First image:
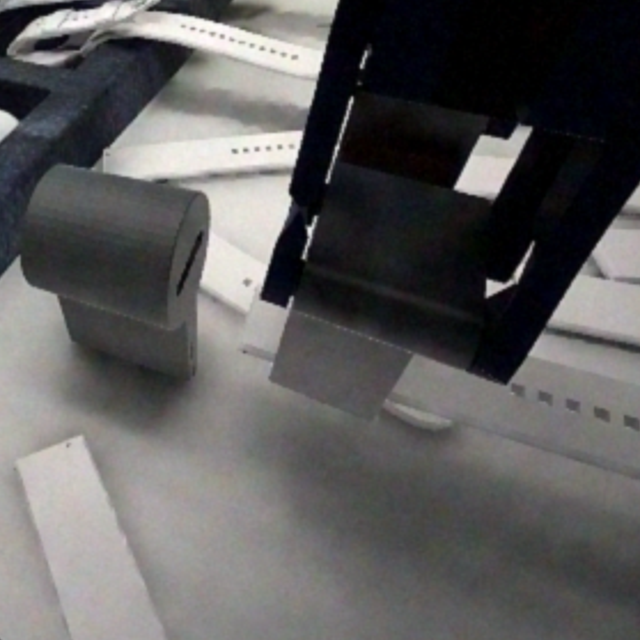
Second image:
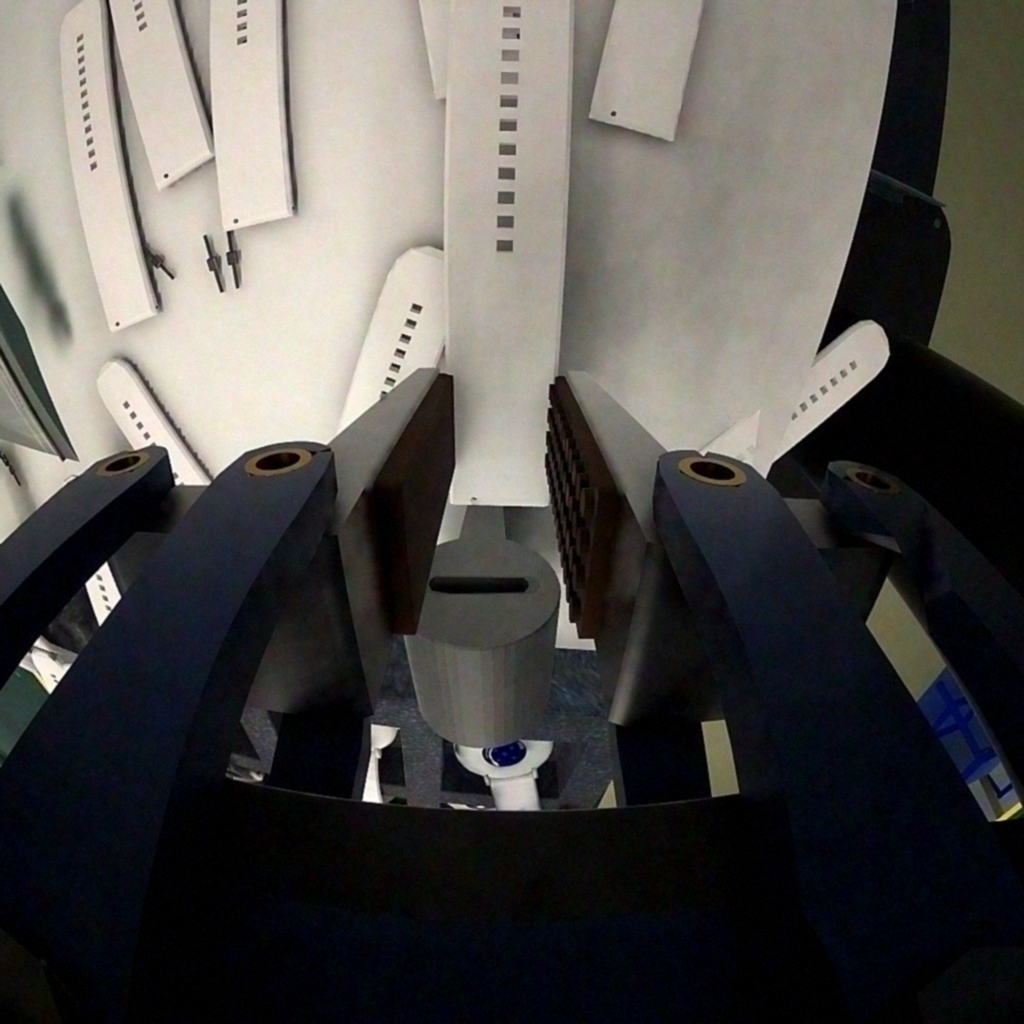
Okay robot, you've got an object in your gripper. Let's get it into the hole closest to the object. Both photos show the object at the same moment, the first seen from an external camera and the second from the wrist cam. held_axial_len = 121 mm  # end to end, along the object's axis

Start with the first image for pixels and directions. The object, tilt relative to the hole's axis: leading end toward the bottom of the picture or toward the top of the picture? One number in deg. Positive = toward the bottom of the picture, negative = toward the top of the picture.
-1
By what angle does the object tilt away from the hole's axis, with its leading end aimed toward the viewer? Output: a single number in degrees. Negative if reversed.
-1
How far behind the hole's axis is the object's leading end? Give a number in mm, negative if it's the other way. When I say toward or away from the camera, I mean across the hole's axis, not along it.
4.8
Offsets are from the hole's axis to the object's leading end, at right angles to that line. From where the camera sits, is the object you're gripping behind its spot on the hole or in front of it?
Behind
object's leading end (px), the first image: (247, 314)
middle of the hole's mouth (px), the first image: (190, 260)
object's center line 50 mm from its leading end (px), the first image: (487, 385)
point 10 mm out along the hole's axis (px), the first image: (229, 270)
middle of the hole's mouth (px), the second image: (478, 585)
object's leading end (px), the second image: (499, 503)
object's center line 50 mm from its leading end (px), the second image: (504, 272)
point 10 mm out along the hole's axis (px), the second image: (477, 551)
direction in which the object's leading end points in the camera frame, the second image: [-0.03, 0.82, 0.57]
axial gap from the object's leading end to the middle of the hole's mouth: 15.8 mm
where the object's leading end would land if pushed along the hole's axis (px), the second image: (499, 558)
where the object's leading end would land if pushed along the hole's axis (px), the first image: (186, 297)
